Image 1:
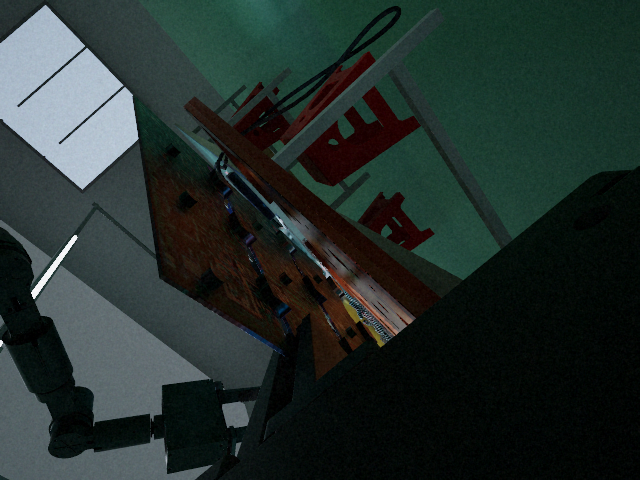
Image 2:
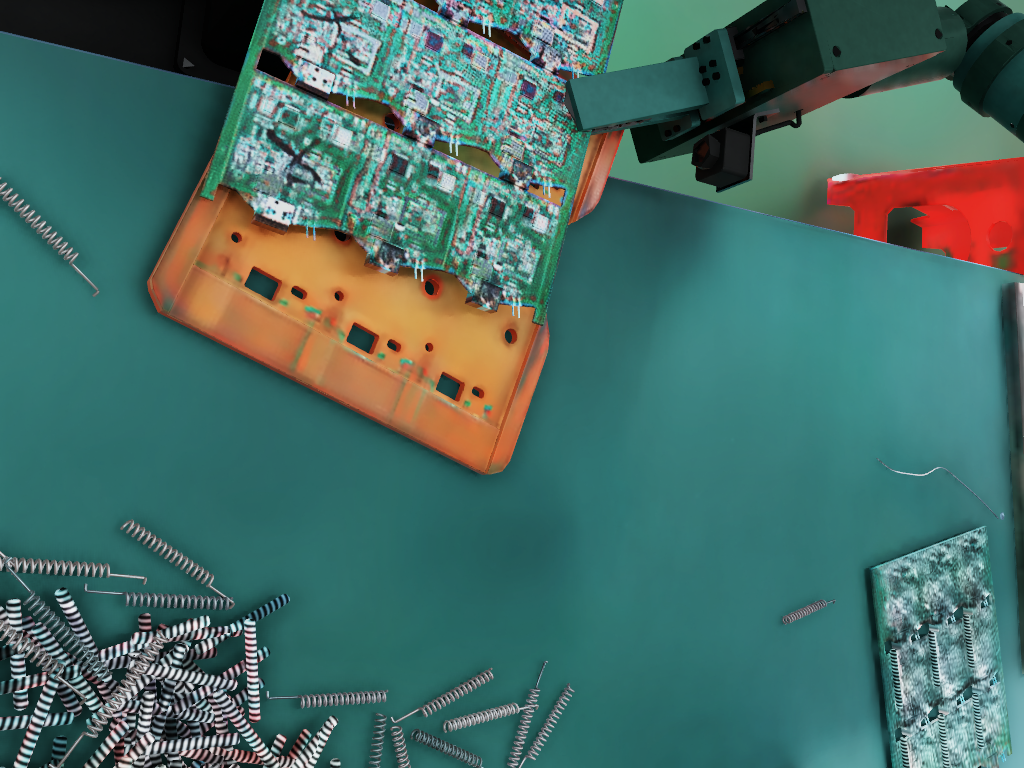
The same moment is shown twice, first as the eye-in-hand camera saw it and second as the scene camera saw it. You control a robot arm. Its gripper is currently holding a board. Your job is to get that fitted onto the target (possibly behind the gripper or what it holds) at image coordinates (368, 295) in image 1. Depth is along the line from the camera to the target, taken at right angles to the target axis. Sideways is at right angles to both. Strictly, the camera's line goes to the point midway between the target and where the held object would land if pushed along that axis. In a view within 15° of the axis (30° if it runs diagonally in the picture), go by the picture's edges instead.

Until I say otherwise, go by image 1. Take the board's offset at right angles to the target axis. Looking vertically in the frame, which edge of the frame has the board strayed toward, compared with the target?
The top edge
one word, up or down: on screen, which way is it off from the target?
up
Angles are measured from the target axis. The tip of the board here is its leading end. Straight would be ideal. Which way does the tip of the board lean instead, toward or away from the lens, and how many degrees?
Toward the lens, 8°
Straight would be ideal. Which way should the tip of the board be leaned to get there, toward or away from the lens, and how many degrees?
Away from the lens, 8°
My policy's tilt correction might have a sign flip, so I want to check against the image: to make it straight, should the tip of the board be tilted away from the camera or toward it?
The tip should be tilted away from the camera.
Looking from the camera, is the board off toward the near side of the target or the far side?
Near side
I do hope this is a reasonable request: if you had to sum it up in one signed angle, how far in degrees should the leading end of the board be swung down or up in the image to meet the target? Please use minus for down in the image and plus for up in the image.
+3°
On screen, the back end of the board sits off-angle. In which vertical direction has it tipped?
Up
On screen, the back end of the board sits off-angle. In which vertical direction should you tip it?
Down
